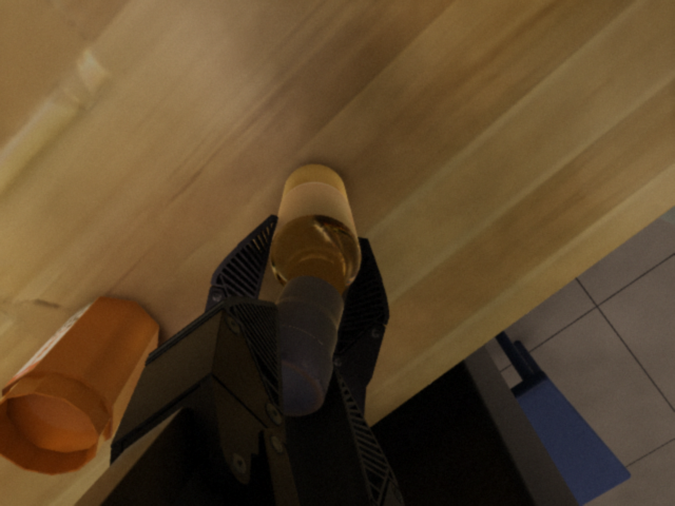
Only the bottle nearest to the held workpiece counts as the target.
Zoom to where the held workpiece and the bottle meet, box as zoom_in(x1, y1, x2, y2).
zoom_in(220, 200, 410, 390)
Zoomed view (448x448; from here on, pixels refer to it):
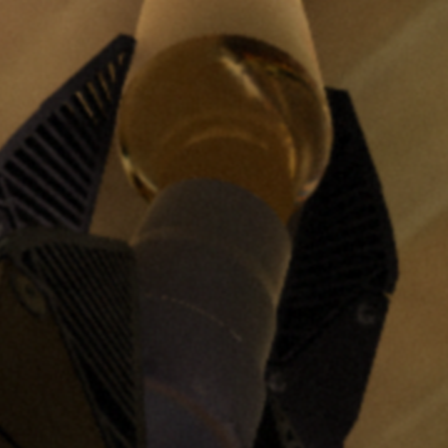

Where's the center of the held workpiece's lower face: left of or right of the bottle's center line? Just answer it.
left

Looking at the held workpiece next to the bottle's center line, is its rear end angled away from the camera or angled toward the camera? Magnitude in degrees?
15.1° away

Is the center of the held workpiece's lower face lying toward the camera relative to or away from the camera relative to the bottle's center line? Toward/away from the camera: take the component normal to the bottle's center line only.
away

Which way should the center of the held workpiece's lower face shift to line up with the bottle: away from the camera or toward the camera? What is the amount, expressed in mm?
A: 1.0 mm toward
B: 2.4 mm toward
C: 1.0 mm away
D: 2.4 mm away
B

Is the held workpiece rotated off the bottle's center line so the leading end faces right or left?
right

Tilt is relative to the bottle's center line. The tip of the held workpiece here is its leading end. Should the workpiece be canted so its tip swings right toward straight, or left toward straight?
Left

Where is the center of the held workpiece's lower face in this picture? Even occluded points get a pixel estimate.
[218, 236]

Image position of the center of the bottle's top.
[225, 198]

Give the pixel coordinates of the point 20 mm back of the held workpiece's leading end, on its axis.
[183, 318]

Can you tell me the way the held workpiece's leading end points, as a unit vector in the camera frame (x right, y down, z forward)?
[0.24, -0.59, 0.77]

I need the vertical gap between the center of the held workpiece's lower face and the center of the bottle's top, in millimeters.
9.9

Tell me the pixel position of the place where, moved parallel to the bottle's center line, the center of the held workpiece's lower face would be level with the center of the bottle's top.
[219, 210]
